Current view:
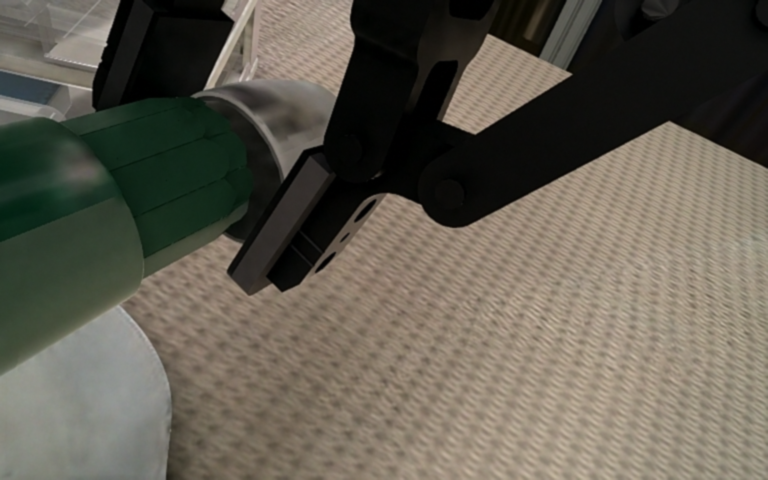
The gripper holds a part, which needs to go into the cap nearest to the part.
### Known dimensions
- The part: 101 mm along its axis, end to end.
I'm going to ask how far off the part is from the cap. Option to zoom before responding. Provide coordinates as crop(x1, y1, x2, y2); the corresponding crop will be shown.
crop(0, 0, 460, 460)
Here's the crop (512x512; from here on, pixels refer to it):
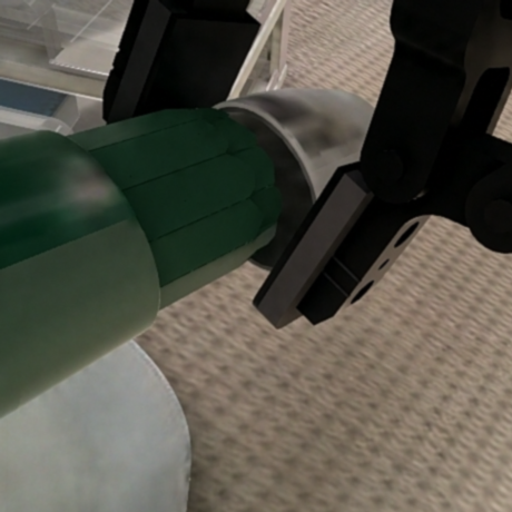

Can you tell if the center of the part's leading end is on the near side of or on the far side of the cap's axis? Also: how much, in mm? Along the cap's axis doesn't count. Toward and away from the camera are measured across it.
0.4 mm to the far side
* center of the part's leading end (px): [230, 179]
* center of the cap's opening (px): [253, 193]
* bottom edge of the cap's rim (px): [288, 267]
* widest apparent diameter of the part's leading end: 149 px
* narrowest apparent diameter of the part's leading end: 86 px
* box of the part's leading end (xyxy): [180, 106, 283, 247]
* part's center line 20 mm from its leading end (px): [146, 213]
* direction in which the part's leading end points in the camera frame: [0.54, -0.41, 0.73]

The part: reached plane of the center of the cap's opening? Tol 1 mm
no
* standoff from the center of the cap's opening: 3.5 mm
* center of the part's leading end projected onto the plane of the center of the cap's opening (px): [243, 174]
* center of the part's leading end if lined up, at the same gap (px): [241, 199]
